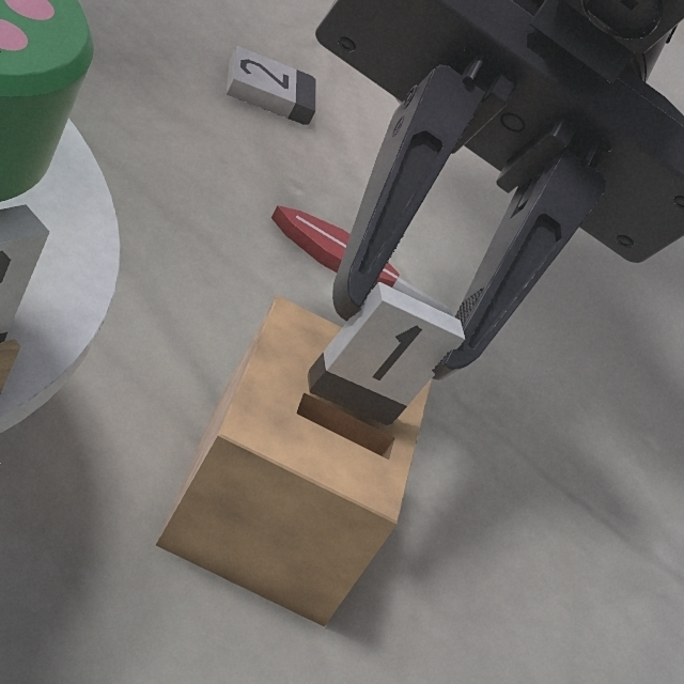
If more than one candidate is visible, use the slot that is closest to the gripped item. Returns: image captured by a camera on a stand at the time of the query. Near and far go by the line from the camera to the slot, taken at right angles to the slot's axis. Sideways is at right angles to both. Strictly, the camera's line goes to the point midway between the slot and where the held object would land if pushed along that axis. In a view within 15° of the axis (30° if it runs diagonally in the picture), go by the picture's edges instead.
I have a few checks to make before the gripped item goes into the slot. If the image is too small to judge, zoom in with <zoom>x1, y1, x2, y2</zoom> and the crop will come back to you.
<zoom>190, 300, 400, 510</zoom>
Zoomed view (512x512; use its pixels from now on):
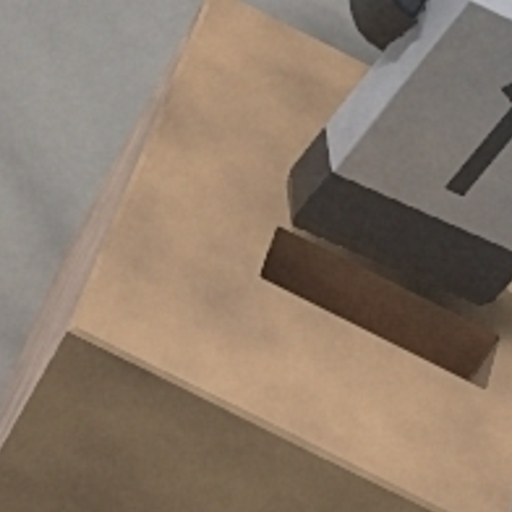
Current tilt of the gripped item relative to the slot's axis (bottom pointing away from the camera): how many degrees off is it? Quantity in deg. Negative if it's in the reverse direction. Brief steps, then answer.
If it were straight, the gripped item would be seen about 53° from end-on
It's seen about 59° from end-on
Its rear end leans 59 - 53 = 6° away from the camera, so its bottom points toward the camera
=> -6
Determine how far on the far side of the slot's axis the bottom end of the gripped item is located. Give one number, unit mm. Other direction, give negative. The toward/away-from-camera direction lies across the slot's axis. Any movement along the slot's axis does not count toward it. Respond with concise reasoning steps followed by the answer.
Bottom at (383, 247), slot at (381, 307)
Gap along the axis ≈ 3.9 mm
Pushed straight in, it lands at (368, 271)
Its miss has a component of 23.1 px away from the camera
Scale that way ≈ 5.67 px/mm
Offset = 23.1 / 5.67 = 4.1 mm
=> +4.1
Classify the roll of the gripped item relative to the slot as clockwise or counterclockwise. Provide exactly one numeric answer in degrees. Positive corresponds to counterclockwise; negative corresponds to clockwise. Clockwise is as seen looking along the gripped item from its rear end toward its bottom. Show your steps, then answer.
Across its bottom, its midline runs from (284, 204) to (480, 289)
Matched to the slot, that would run from (285, 184) to (480, 309)
So it's rolled about 17° counterclockwise
=> +17
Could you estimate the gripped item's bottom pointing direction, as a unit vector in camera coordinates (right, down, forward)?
[-0.55, 0.68, 0.49]
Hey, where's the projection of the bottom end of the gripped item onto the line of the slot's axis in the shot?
(396, 282)
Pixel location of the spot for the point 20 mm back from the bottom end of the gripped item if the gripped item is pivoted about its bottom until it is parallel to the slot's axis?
(464, 119)
